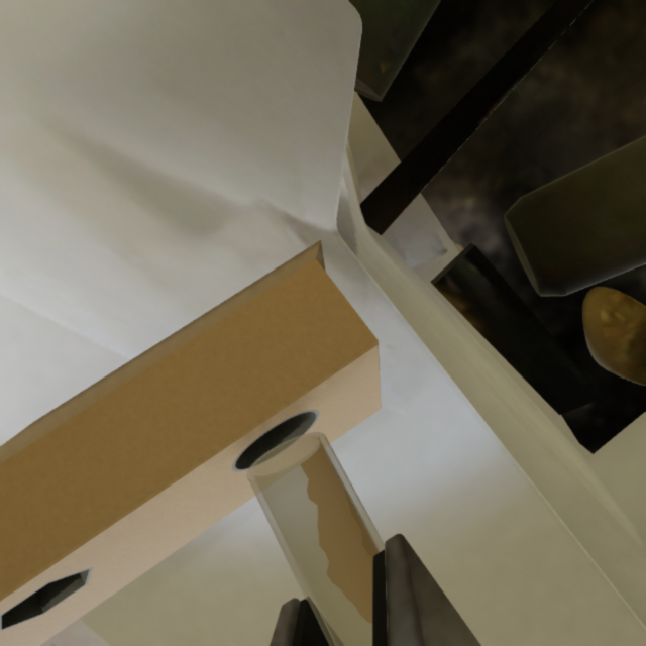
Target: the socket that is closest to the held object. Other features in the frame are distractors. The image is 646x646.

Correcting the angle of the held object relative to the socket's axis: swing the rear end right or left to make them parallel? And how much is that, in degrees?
right, 6 degrees

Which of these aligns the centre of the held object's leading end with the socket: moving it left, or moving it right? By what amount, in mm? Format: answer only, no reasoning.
0.0 mm

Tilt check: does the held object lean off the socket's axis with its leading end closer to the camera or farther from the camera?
farther

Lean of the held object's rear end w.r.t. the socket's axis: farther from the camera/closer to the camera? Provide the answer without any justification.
closer

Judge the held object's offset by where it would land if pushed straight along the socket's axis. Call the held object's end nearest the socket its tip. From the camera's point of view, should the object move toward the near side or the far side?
Toward the far side.

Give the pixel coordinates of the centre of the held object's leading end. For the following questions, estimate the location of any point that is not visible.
(286, 455)

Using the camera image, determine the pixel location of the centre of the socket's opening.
(276, 441)

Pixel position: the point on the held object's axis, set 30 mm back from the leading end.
(351, 584)

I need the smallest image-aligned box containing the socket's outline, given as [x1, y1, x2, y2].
[235, 411, 315, 469]

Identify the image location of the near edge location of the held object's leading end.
(279, 444)

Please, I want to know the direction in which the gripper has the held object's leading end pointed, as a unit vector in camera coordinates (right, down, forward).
[-0.46, -0.78, 0.42]

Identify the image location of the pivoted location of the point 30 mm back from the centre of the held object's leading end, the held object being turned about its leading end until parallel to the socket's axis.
(365, 576)

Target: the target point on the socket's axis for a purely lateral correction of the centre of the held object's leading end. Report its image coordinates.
(291, 463)
